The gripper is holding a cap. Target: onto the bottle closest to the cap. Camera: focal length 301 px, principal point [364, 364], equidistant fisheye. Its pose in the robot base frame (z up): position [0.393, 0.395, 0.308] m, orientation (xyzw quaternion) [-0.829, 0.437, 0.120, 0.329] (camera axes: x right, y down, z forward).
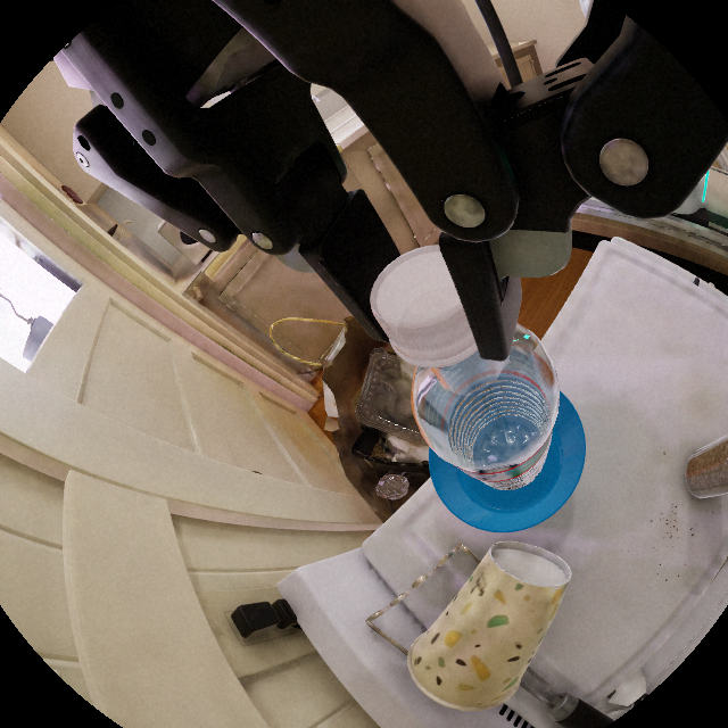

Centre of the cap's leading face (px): [439, 320]
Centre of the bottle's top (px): [457, 331]
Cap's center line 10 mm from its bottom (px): [428, 294]
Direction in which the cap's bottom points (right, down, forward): [0.46, 0.50, 0.74]
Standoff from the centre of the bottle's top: 7 mm
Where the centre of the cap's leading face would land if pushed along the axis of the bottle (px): [447, 334]
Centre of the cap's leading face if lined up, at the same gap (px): [451, 316]
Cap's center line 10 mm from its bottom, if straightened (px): [427, 296]
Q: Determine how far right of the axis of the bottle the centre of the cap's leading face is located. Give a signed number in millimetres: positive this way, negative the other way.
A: -3
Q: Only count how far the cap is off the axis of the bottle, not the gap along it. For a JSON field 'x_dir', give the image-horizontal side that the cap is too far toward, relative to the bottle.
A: left
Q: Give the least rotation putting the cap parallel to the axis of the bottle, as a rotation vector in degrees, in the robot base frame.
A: [1, -4, 0]
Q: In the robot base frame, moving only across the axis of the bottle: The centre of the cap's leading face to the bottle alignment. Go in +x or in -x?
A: +x
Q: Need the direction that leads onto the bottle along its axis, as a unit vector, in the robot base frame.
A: [0.00, 0.00, -1.00]
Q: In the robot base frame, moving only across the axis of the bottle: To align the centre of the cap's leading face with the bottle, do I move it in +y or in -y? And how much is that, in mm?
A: 2 mm -y
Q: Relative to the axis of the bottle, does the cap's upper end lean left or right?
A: Right
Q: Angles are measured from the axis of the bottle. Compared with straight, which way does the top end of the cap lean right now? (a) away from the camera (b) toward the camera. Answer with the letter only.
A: a
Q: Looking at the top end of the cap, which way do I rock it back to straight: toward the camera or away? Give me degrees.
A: Toward the camera, 3°
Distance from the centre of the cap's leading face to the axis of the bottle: 3 mm
